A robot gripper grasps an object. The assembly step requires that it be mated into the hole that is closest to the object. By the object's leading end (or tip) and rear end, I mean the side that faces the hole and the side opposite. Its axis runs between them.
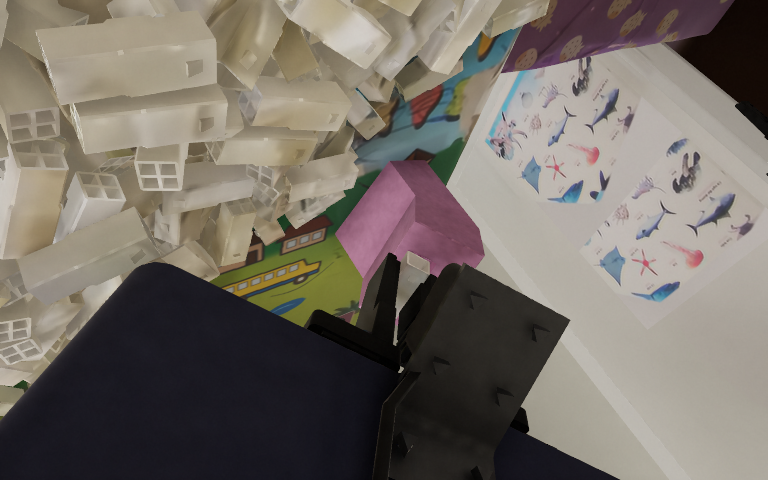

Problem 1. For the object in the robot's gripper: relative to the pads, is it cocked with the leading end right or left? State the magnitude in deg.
0°
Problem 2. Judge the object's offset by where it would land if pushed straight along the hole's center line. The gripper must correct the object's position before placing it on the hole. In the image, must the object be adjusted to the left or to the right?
To the right
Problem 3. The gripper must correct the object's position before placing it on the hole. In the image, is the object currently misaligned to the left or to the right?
To the left
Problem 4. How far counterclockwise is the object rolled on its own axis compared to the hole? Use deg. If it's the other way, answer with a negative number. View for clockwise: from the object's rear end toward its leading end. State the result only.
-1
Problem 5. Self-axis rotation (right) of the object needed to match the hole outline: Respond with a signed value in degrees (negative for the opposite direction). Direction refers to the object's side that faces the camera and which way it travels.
-1
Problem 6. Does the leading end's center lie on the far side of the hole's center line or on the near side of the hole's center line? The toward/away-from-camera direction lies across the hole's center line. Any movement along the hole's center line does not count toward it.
near side
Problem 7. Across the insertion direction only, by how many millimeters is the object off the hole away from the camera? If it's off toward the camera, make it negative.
-14.3 mm
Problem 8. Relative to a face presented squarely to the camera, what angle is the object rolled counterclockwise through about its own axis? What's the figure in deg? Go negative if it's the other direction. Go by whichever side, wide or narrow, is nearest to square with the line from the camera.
-27
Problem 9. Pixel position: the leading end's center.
[401, 281]
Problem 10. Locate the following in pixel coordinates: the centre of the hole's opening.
[405, 282]
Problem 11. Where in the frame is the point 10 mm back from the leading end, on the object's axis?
[400, 295]
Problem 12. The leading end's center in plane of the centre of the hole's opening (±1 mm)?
no
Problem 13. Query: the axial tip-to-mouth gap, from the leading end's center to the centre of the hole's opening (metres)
0.0207 m
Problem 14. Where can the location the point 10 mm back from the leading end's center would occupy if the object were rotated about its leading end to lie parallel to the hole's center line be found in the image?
[400, 295]
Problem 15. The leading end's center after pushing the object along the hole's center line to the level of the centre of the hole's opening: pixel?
[402, 253]
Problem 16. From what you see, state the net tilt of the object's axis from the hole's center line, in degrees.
1°
